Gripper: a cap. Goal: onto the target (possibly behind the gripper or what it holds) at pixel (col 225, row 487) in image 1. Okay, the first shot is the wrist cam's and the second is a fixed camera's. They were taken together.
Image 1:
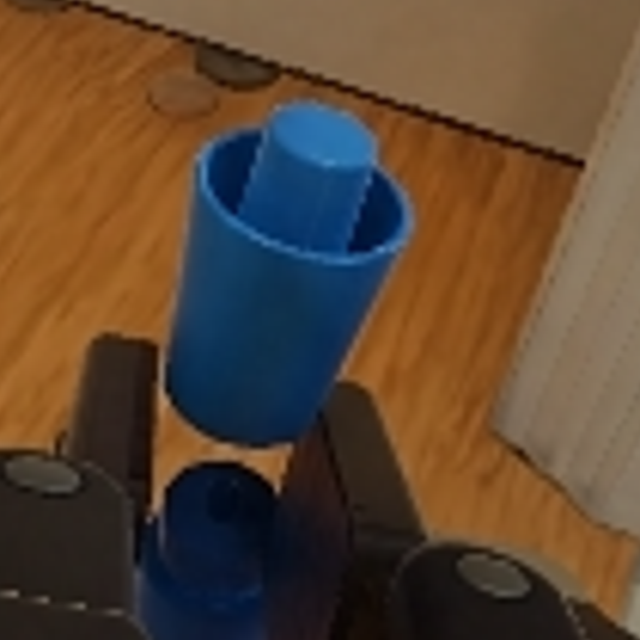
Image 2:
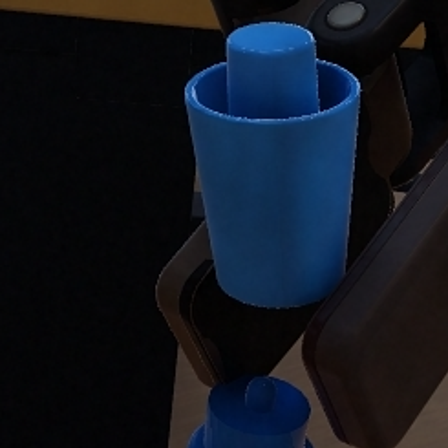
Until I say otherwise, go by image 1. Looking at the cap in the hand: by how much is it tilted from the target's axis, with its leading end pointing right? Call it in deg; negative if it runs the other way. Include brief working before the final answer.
Leading end at [239, 393]
20 mm back along its center line: [298, 211]
If it were straight, that would be at [266, 223]
The difference has a component of 30.1 px right
At about 12.58 px/mm, that's 30.1 / 12.58 = 2.4 mm
Its top leans asin(2.4 / 20) = 7° that way, so its leading end points left
Answer: -7
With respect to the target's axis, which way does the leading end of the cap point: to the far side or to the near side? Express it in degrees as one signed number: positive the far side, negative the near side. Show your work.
Leading end at [239, 393]
20 mm back along its center line: [298, 211]
If it were straight, that would be at [266, 223]
The difference has a component of 19.3 px to the far side
At about 8.34 px/mm, that's 19.3 / 8.34 = 2.3 mm
Its top leans asin(2.3 / 20) = 7° that way, so its leading end points to the near side
Answer: -7
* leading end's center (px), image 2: [281, 275]
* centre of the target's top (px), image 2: [263, 380]
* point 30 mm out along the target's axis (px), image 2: [298, 147]
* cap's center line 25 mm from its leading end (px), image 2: [271, 59]
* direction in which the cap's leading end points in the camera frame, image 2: [0.00, 0.81, 0.59]
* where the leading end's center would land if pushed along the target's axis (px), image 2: [265, 379]
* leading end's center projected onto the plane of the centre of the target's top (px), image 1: [224, 490]
